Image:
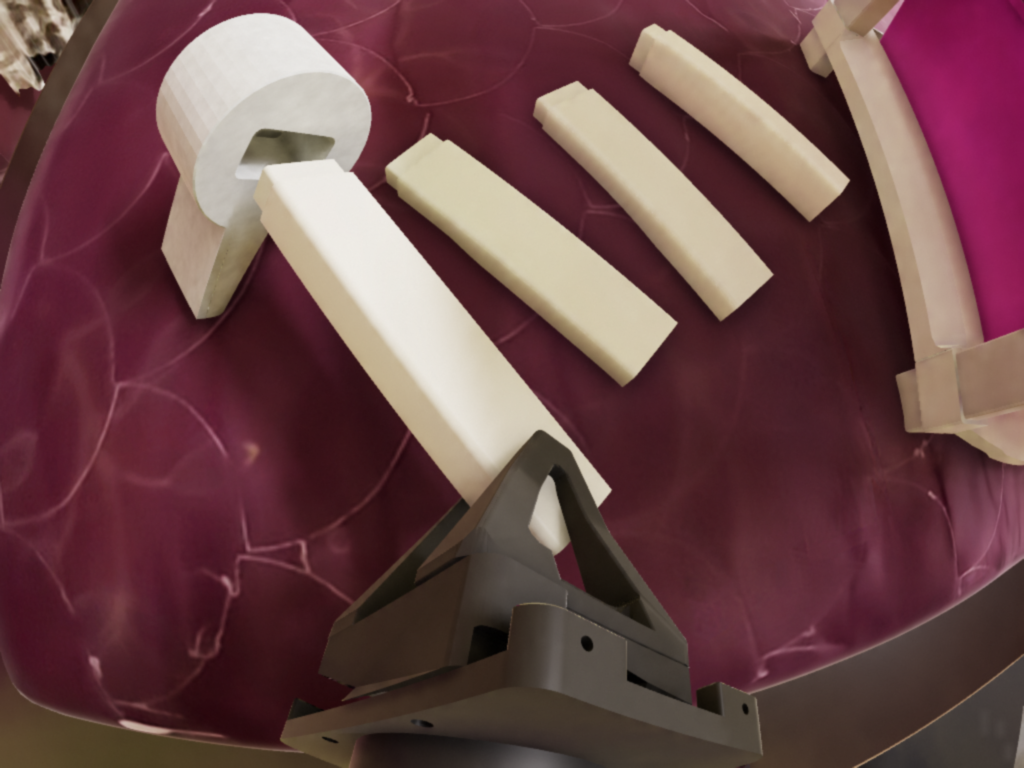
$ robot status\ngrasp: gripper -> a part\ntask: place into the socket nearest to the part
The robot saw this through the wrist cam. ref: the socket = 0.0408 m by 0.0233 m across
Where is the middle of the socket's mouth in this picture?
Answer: (286, 156)
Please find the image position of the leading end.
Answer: (294, 178)
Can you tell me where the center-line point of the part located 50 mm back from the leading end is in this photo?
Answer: (363, 269)
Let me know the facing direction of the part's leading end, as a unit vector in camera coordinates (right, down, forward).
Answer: [-0.63, -0.77, 0.10]
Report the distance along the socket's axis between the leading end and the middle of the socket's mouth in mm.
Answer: 10 mm
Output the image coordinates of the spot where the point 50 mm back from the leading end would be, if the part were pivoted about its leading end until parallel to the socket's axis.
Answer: (361, 267)
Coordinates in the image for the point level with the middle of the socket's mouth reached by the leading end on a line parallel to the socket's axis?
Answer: (283, 162)
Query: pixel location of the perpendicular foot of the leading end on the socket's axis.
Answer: (298, 172)
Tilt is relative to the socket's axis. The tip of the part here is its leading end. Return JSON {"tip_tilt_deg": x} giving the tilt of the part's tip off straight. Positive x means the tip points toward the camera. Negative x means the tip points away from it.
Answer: {"tip_tilt_deg": 2}
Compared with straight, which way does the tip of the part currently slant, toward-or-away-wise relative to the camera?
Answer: Toward the camera
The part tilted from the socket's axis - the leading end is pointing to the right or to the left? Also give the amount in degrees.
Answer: 0 deg
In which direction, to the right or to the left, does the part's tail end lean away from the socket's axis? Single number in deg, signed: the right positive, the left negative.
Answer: 0
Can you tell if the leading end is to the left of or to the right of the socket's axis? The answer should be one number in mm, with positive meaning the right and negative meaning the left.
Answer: -2
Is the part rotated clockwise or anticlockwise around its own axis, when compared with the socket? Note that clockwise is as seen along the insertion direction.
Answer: anticlockwise
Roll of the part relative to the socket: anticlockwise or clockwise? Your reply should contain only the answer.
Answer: anticlockwise
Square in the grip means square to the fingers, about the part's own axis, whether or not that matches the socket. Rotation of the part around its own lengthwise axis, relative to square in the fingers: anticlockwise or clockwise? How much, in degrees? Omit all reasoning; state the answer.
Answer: anticlockwise, 9 deg
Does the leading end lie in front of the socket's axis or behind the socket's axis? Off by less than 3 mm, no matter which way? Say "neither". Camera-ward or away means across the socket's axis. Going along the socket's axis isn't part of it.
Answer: neither
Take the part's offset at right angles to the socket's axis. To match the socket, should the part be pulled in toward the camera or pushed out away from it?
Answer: Pulled in
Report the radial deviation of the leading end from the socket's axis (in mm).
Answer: 3 mm
